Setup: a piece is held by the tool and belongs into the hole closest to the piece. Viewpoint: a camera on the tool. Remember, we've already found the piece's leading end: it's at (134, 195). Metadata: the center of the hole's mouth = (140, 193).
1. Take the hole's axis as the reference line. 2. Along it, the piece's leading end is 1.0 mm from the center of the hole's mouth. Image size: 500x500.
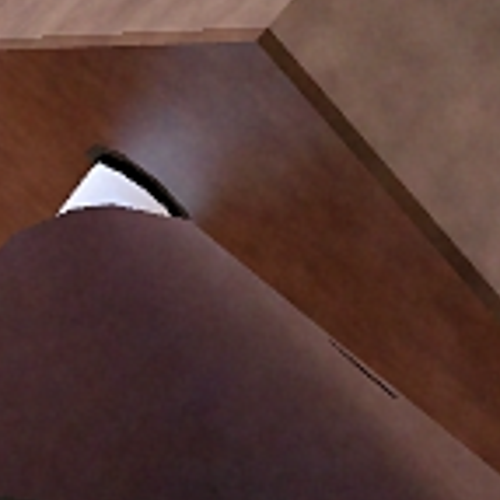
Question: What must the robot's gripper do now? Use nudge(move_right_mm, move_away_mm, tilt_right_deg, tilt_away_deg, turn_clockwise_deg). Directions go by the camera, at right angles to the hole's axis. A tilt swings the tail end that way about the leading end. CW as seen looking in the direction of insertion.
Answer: nudge(0.2, 2.4, -4, -5, 0)
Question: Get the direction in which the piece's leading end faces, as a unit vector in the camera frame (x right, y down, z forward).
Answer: [0.61, -0.79, 0.02]
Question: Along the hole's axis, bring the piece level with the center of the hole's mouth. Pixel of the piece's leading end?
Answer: (146, 181)
